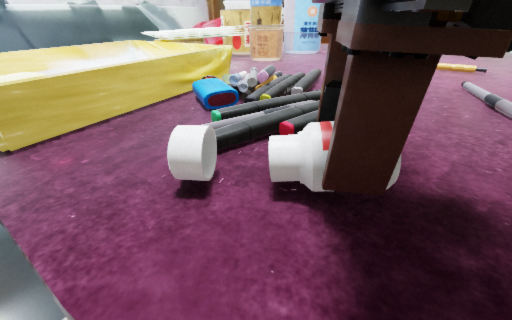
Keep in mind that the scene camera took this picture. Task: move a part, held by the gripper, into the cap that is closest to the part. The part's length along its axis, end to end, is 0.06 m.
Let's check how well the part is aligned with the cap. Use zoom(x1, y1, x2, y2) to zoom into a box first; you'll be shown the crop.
zoom(140, 100, 340, 300)
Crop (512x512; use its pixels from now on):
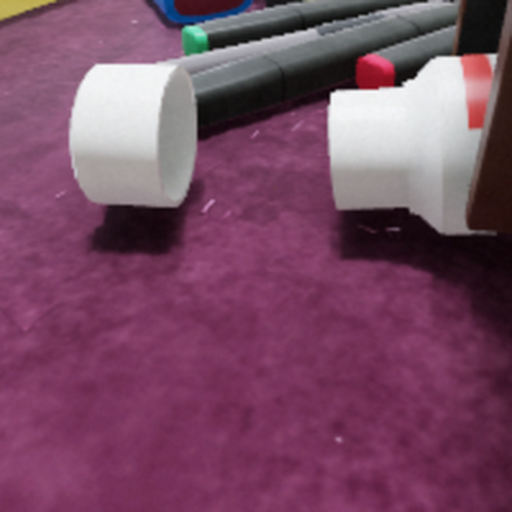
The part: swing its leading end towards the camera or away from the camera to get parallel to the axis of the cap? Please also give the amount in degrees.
towards, 3 deg
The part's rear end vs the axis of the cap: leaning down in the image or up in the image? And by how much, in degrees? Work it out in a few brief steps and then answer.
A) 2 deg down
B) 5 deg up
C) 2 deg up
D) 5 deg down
Leading end at [335, 150]
20 mm back along its center line: [432, 146]
If it were straight, that would be at [431, 154]
The difference has a component of 8.3 px up in the image
At about 4.81 px/mm, that's 8.3 / 4.81 = 1.7 mm
Its rear end leans asin(1.7 / 20) = 5° that way, so its leading end points down in the image
So: B
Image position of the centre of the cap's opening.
[178, 136]
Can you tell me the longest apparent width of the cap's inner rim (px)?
128 px
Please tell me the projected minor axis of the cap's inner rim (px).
36 px
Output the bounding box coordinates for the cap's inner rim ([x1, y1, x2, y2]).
[158, 72, 195, 200]
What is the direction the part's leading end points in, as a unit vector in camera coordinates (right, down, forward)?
[-0.99, 0.04, 0.15]
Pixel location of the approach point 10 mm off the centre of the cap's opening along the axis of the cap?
[224, 138]
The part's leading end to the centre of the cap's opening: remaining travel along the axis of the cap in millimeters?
33.9 mm
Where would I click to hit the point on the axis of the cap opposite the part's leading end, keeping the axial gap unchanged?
[336, 143]
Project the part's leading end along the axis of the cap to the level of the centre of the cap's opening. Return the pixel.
[179, 143]
